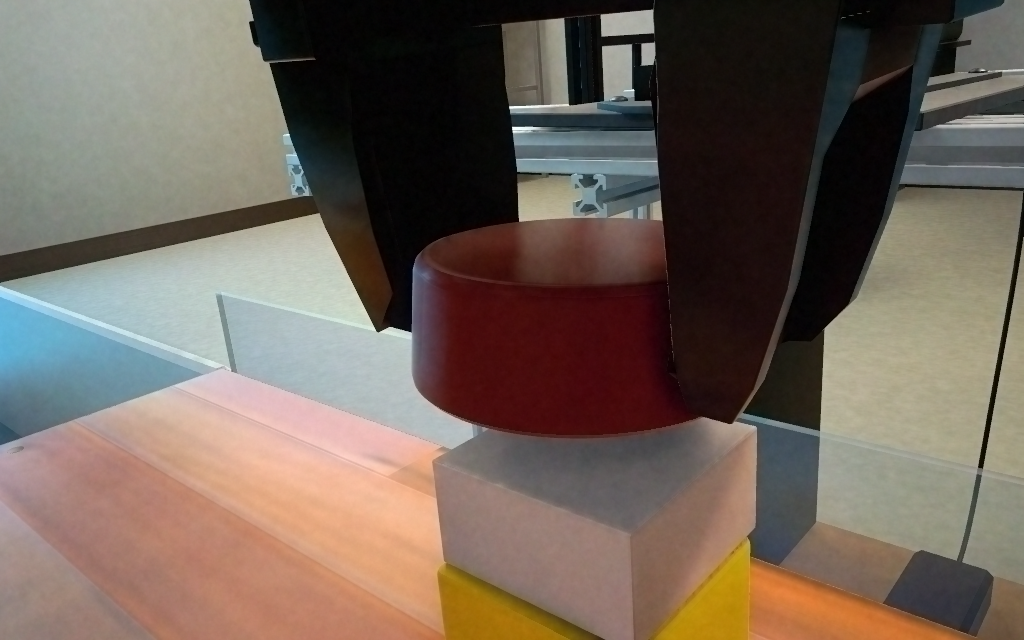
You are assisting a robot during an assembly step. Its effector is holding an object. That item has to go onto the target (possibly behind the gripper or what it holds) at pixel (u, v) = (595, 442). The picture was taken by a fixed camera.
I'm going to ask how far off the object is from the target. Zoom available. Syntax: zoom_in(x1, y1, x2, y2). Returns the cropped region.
zoom_in(380, 90, 930, 640)
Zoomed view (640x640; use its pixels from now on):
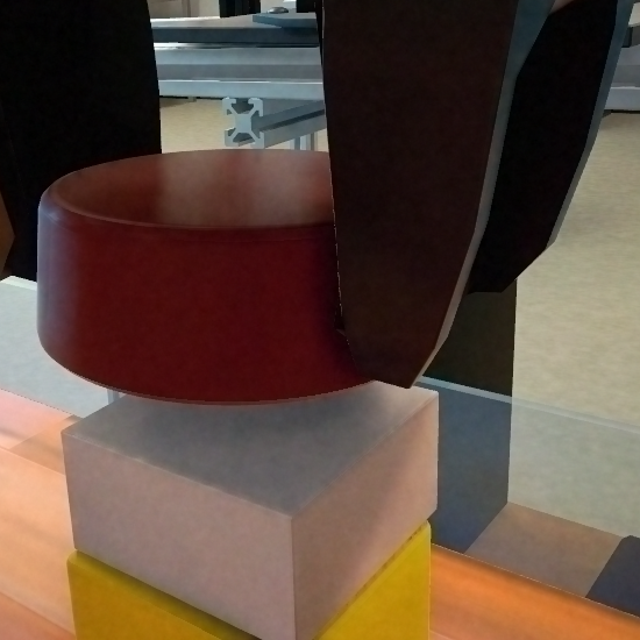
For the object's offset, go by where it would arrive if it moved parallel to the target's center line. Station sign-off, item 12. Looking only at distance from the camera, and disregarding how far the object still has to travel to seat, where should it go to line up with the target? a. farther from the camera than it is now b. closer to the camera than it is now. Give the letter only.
b
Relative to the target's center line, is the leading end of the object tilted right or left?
Left
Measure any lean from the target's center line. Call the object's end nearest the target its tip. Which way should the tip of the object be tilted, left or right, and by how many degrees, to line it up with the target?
Right, 3 degrees
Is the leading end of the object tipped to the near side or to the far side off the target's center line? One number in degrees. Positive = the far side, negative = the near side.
-1
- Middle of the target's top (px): (251,410)
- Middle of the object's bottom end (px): (229,327)
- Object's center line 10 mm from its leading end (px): (228,237)
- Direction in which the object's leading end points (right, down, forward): [0.03, 0.96, 0.29]
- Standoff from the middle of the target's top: 8.3 mm
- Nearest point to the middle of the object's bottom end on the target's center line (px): (247,337)
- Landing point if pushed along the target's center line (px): (233,398)
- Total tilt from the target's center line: 3°
